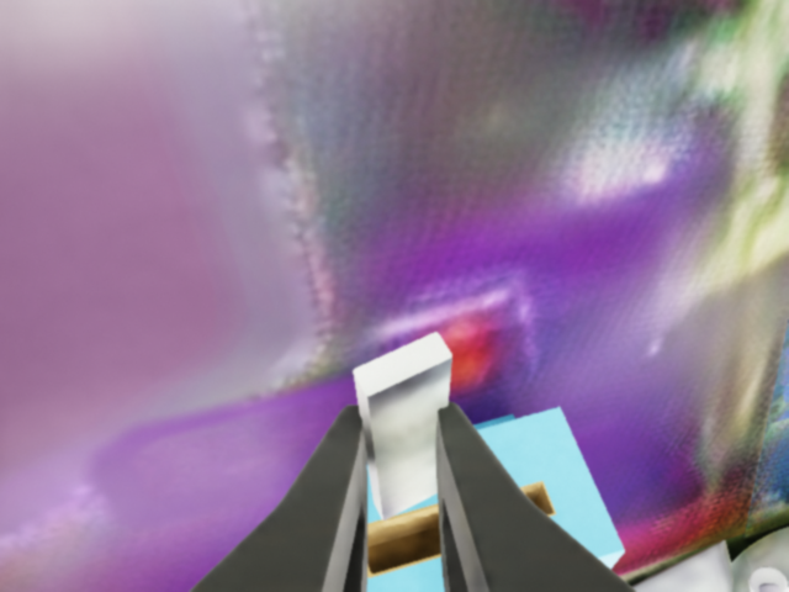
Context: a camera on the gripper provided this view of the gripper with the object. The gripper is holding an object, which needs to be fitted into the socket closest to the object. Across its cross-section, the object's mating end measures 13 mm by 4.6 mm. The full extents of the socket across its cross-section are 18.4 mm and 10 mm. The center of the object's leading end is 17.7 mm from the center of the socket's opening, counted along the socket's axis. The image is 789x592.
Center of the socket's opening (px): (406, 539)
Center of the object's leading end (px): (407, 495)
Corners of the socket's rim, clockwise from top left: (359, 528), (440, 505), (454, 549), (370, 574)
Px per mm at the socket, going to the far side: 4.7
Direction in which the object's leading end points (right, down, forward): [0.02, 0.56, 0.83]
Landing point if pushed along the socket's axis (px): (409, 523)
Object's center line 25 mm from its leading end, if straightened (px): (403, 445)

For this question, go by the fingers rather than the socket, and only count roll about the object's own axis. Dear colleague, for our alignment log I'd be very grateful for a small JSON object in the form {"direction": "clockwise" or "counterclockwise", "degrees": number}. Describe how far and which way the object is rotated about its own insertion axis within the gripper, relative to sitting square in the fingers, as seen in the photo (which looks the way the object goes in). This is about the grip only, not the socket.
{"direction": "counterclockwise", "degrees": 26}

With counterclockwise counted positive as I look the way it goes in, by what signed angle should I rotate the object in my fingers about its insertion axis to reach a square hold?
-26°

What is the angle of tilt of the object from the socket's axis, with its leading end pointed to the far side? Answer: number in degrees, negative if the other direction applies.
1

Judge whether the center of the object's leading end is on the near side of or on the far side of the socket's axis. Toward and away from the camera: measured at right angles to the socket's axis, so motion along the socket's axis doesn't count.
Far side

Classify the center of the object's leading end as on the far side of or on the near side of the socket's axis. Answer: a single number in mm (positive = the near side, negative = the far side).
-3.3

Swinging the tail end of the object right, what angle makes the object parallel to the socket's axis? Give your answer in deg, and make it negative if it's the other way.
-1

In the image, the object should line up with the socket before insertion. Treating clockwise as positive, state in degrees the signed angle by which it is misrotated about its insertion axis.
-11°

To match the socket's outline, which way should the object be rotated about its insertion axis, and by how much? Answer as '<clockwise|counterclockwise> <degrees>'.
clockwise 11

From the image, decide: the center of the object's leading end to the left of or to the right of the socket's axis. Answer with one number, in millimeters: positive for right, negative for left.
0.9

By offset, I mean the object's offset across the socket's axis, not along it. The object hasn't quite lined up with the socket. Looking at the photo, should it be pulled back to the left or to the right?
It should be pulled back to the left.
